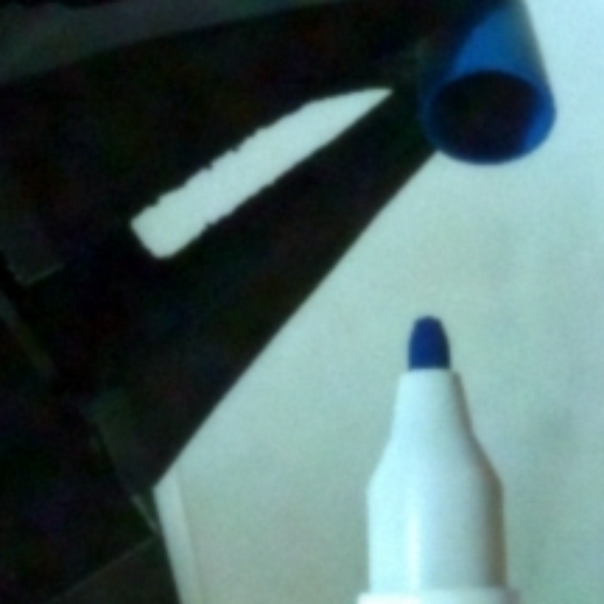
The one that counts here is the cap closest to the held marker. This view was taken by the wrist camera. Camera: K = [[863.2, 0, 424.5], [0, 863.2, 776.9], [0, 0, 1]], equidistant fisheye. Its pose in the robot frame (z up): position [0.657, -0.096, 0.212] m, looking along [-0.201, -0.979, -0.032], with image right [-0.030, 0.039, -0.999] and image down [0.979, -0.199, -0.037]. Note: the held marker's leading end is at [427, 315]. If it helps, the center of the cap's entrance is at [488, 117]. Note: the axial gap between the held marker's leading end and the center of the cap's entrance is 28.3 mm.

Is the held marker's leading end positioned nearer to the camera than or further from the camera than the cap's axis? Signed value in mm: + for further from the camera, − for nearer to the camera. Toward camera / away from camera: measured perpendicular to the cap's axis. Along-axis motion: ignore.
3.8
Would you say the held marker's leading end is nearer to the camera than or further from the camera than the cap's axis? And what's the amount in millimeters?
further, 3.8 mm
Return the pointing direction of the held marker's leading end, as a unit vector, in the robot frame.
[-0.92, 0.37, 0.08]
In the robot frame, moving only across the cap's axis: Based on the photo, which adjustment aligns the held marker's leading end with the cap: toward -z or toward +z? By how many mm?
-z, 7.5 mm
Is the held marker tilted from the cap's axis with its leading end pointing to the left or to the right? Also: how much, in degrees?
right, 1.5°
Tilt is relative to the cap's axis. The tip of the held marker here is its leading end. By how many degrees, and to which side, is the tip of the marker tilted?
1.5° to the right
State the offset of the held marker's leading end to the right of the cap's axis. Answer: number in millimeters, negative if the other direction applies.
-8.1
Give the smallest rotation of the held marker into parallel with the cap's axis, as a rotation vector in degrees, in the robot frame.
[1, -1, 22]
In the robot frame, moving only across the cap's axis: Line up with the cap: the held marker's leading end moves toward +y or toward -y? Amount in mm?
+y, 4.9 mm
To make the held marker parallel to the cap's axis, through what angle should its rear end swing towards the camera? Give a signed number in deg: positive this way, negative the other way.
22.0
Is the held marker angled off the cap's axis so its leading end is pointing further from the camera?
no
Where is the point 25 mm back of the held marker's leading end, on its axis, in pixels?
[437, 565]
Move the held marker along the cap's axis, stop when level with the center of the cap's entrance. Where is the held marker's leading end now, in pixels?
[419, 147]
